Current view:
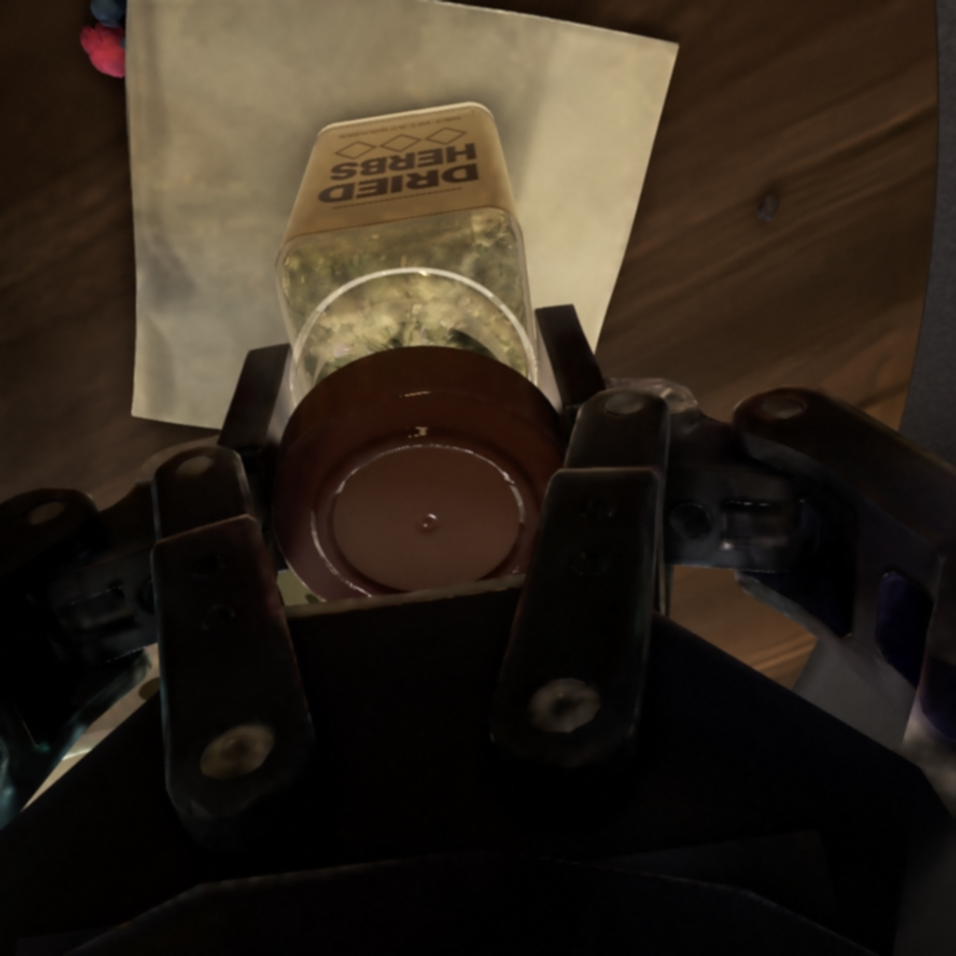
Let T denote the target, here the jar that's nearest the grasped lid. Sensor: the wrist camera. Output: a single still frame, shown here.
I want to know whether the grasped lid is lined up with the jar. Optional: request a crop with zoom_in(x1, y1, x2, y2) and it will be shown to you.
zoom_in(220, 230, 670, 680)
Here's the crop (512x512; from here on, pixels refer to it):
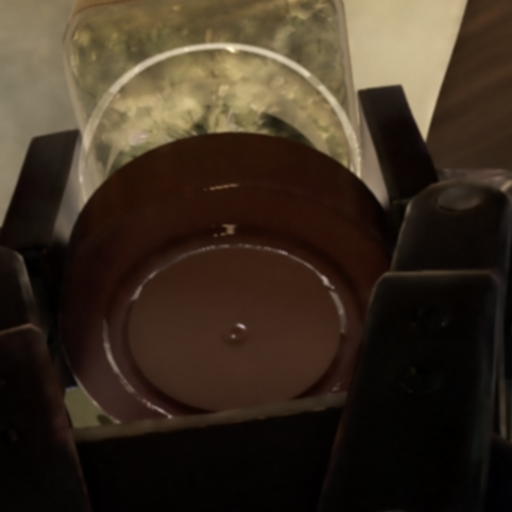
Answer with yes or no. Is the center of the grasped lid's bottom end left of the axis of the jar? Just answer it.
no
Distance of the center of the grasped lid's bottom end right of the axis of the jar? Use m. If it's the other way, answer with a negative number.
0.002
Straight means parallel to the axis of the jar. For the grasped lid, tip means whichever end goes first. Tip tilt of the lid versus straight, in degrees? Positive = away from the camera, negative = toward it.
-2°
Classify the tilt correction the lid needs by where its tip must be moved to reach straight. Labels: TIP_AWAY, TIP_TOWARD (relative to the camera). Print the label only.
TIP_AWAY
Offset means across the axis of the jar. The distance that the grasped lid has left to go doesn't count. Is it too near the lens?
No
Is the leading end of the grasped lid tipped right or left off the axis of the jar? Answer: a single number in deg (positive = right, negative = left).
-1
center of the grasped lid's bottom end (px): [233, 276]
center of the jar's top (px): [220, 211]
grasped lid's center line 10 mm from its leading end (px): [235, 322]
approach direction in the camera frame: [-0.05, -0.56, 0.83]
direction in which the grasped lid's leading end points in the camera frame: [-0.06, -0.59, 0.80]
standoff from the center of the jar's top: 0.005 m
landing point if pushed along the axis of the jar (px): [233, 256]
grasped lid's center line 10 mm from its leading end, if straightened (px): [234, 320]
